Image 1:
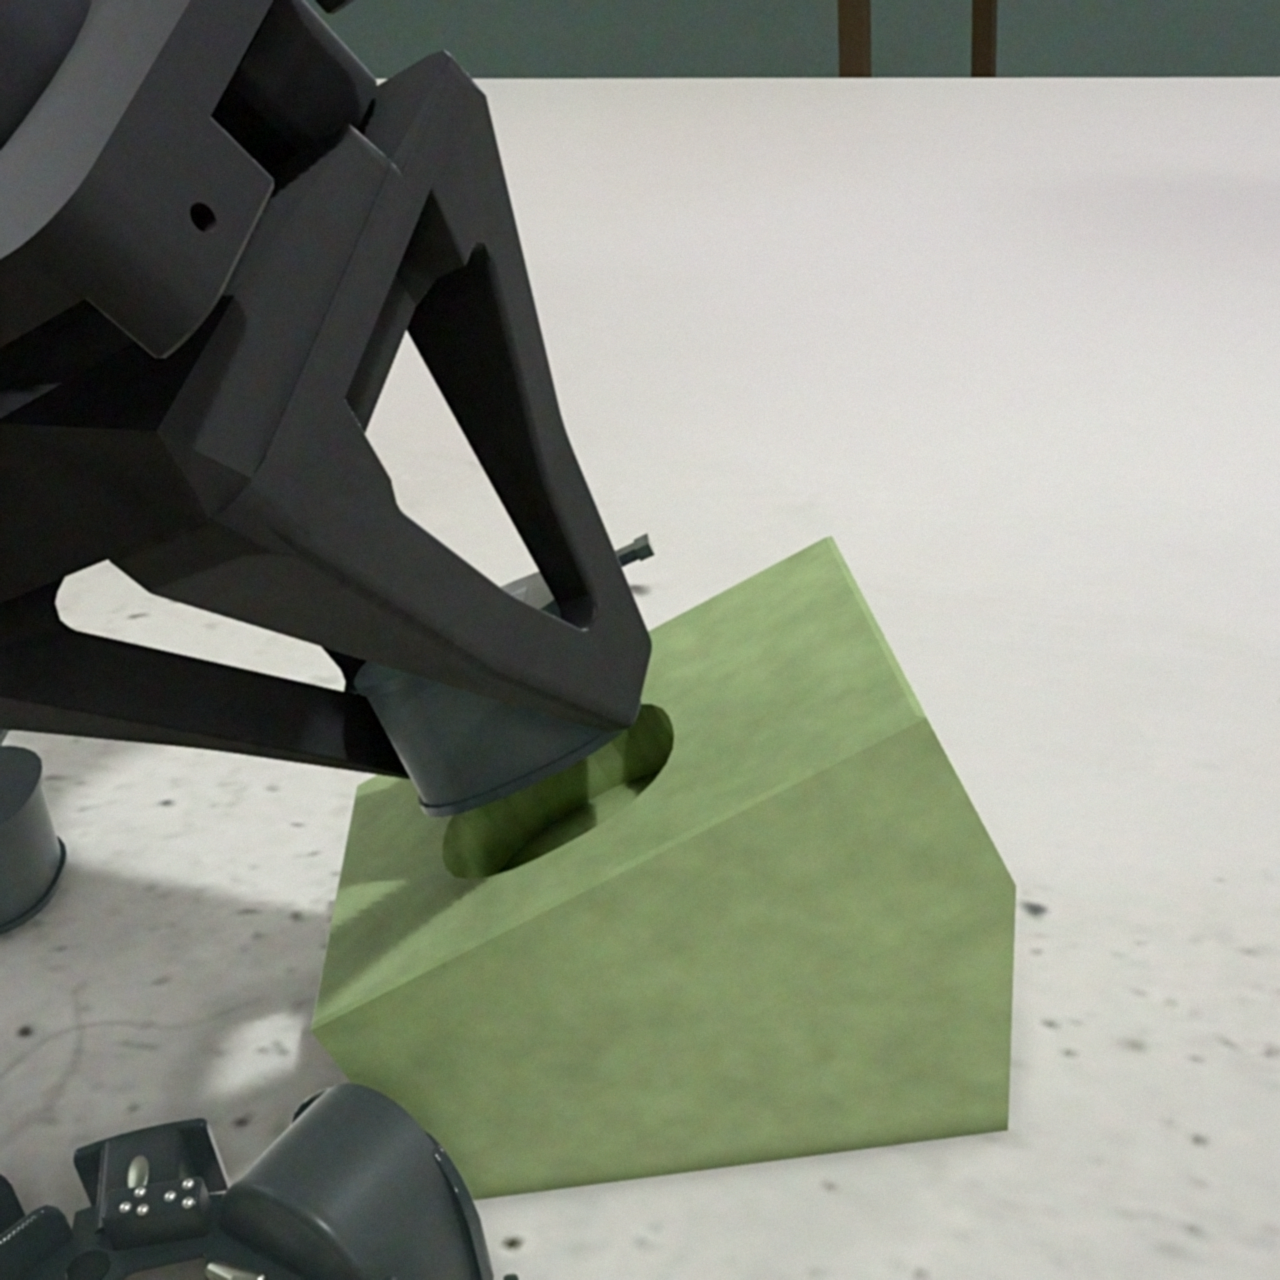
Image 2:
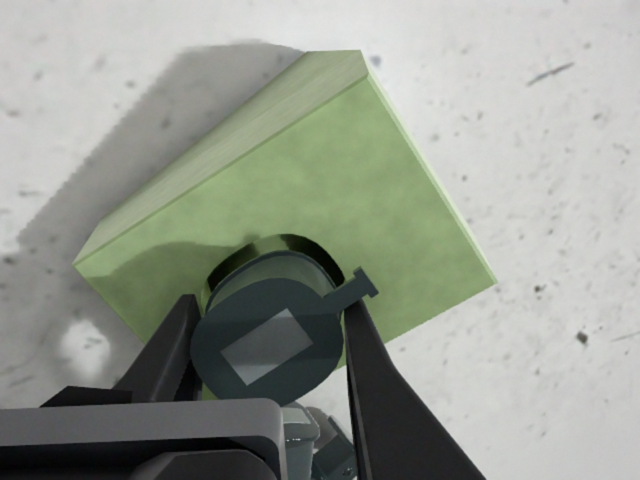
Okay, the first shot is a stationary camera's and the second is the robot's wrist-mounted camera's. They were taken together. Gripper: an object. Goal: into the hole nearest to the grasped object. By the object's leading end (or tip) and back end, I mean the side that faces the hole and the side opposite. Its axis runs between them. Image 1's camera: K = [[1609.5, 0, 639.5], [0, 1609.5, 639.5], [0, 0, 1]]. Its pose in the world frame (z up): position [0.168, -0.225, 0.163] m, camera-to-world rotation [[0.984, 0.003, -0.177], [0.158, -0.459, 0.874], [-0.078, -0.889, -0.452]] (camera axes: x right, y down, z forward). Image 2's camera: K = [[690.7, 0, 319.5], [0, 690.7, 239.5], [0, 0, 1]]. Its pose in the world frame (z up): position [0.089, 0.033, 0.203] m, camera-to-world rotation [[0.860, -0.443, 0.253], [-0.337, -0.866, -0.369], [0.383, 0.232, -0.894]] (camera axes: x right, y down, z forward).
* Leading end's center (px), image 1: [532, 752]
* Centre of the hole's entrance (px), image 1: [556, 787]
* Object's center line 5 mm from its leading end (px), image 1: [516, 721]
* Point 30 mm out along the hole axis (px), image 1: [443, 616]
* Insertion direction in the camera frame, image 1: [0.48, 0.79, 0.38]
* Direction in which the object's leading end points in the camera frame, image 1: [0.43, 0.87, 0.25]
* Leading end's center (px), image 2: [273, 311]
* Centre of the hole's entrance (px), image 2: [274, 297]
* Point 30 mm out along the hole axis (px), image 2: [268, 368]
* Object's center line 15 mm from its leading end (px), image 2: [268, 337]
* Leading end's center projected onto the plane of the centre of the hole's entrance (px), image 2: [274, 298]
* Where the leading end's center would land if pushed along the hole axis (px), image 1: [556, 788]
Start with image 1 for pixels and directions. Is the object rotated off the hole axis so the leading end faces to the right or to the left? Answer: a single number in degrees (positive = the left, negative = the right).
+6
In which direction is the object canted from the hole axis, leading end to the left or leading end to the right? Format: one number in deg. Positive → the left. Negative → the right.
+6
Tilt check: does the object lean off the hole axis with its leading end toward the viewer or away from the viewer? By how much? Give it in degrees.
Toward, 7°
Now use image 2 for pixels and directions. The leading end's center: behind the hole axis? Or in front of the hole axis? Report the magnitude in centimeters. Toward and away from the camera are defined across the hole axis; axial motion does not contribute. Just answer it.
Behind, 0.01 cm
